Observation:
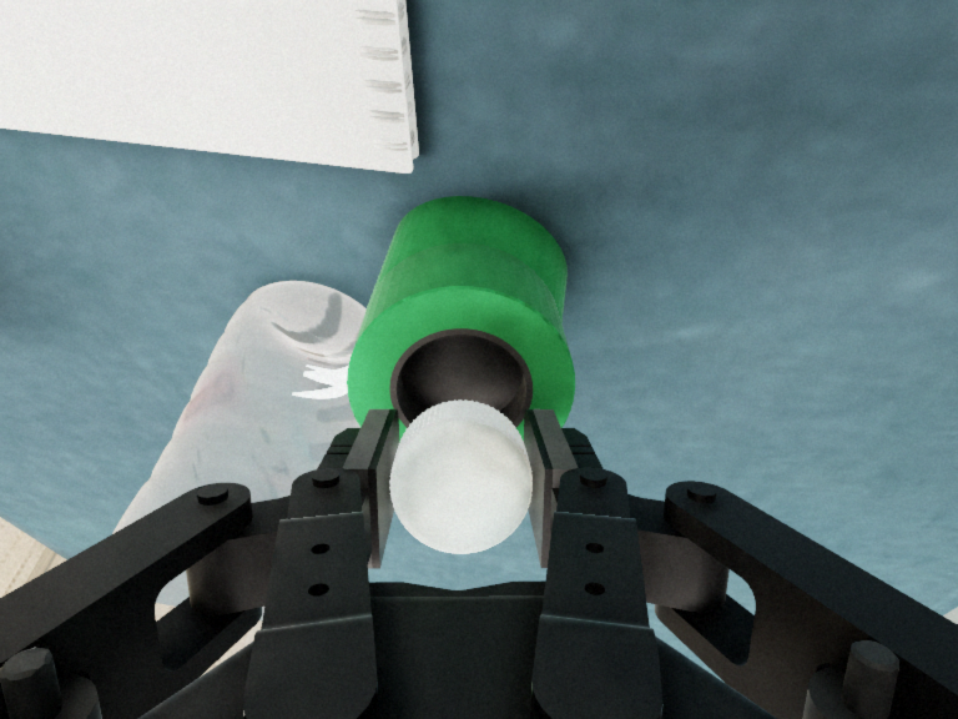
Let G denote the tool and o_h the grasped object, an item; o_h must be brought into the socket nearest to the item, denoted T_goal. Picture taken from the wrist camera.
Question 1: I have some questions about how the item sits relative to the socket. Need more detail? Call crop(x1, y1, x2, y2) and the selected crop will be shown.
crop(270, 290, 600, 620)
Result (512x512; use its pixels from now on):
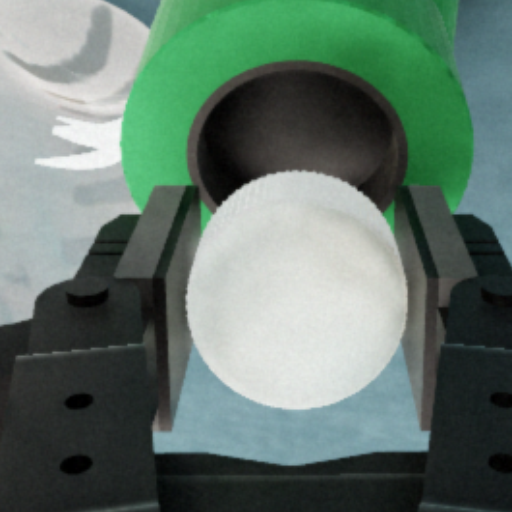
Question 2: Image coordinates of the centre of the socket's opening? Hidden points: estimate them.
(297,159)
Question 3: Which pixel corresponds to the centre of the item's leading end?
(297,269)
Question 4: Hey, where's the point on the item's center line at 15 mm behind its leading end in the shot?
(297,301)
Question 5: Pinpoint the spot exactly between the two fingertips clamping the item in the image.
(297,256)
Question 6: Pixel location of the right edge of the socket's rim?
(397,160)
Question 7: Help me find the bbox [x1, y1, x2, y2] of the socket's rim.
[197, 70, 397, 239]
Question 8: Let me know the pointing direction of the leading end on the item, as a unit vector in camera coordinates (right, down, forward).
[-0.02, -0.15, 0.99]
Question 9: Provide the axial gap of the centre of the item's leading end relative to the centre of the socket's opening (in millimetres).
18.2 mm
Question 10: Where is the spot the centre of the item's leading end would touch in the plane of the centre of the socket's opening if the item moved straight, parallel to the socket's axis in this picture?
(298,203)
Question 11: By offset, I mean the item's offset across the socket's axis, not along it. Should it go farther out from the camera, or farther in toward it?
Farther in toward the camera, 9.4 mm.
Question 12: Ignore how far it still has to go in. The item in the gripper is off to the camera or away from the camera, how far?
Away from the camera, 9.4 mm.
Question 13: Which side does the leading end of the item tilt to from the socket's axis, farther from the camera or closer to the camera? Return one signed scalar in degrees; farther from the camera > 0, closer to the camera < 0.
21
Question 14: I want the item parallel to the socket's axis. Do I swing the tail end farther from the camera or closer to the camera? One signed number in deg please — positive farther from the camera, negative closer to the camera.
21
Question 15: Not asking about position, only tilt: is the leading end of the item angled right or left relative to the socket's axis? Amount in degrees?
0°
